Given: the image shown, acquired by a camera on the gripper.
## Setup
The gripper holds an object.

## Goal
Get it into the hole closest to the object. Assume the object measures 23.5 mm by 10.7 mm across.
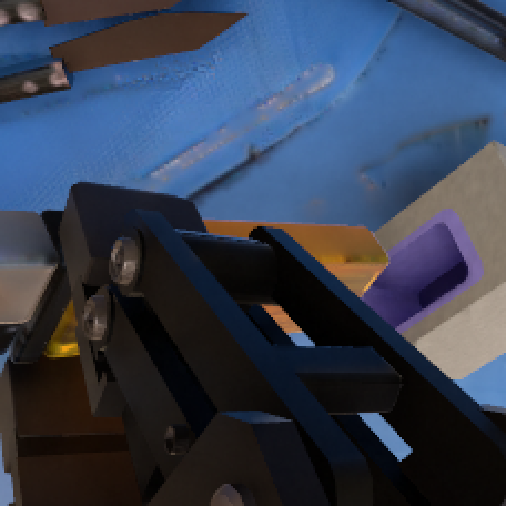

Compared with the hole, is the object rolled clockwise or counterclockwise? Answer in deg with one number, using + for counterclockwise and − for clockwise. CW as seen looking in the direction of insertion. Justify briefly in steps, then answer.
Across its leading end, its midline runs from [341, 260] to [365, 296]
Matched to the hole, that would run from [343, 258] to [362, 299]
So it's rolled about 9° counterclockwise
So: 9
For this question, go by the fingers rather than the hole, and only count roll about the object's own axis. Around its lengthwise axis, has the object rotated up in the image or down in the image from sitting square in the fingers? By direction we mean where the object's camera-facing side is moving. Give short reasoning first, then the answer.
Across its leading end, its midline runs from [341, 260] to [365, 296]
Square in the fingers, that would run from [339, 262] to [366, 294]
So it's rolled about 7° down in the image
So: Down
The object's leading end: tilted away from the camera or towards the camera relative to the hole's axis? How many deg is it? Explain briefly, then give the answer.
If it were straight, the object would be seen about 39° from end-on
It's seen about 43° from end-on
Its back end leans 43 - 39 = 4° away from the camera, so its leading end points towards the camera
So: Towards, 4 degrees
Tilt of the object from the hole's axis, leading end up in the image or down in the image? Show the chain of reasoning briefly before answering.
Leading end at [352, 278]
50 mm back along its center line: [145, 285]
If it were straight, that would be at [163, 242]
The difference has a component of 46.0 px down in the image
At about 6.11 px/mm, that's 46.0 / 6.11 = 7.5 mm
Its back end leans asin(7.5 / 50) = 9° that way, so its leading end points up in the image
So: Up
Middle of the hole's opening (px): [411, 279]
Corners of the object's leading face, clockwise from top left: [369, 223], [395, 260], [336, 331], [314, 295]
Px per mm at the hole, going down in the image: 4.3
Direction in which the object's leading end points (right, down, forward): [0.66, 0.00, 0.75]
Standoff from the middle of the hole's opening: 19.3 mm
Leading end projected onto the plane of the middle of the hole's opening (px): [403, 288]
